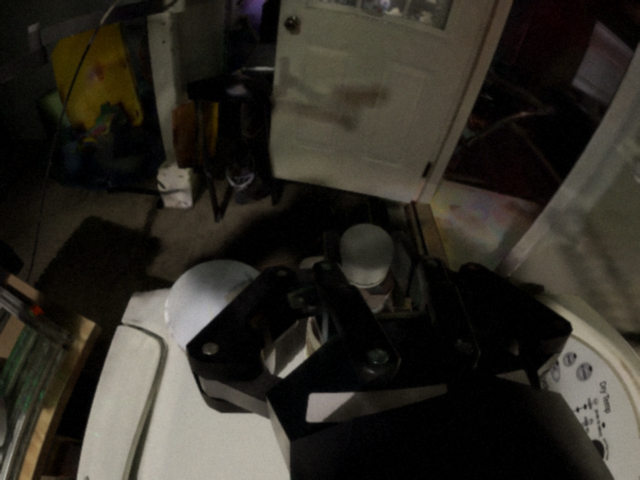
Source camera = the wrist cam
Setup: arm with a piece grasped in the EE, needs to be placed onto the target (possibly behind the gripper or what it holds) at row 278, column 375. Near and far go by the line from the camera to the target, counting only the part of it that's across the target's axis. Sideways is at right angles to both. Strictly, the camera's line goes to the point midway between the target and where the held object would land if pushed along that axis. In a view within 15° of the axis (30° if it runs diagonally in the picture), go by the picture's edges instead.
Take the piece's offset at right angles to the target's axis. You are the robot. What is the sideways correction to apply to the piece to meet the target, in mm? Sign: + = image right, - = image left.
+11 mm

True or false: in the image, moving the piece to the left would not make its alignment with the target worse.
False

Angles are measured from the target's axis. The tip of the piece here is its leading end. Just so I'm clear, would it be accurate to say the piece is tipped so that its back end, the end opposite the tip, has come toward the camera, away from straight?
Yes
